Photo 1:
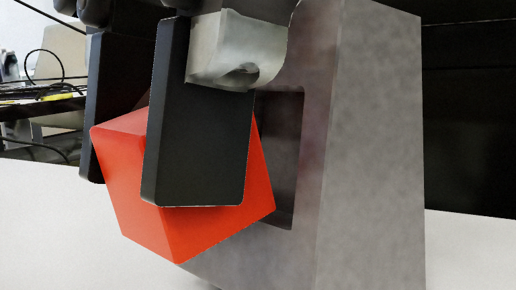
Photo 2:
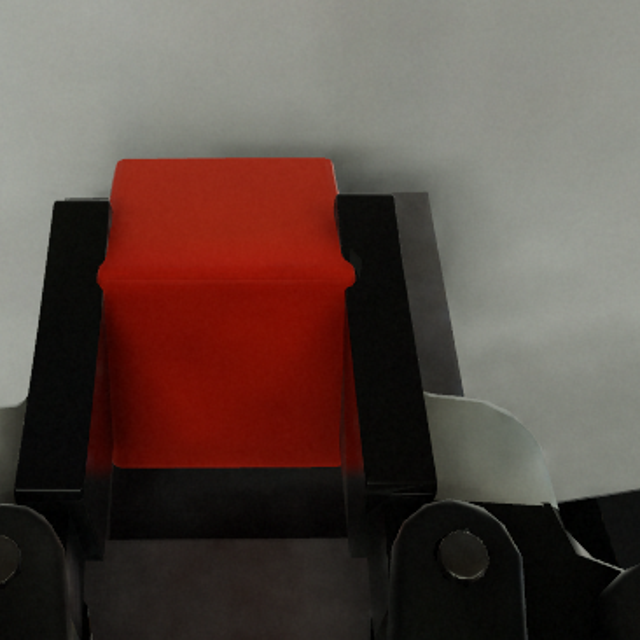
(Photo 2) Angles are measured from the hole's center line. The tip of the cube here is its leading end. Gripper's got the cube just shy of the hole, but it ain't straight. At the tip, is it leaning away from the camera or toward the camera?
Toward

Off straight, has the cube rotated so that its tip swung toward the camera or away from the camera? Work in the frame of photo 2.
Toward the camera

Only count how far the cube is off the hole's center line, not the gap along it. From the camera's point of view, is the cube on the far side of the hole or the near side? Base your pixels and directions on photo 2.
The near side

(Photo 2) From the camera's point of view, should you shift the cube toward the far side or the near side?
The far side
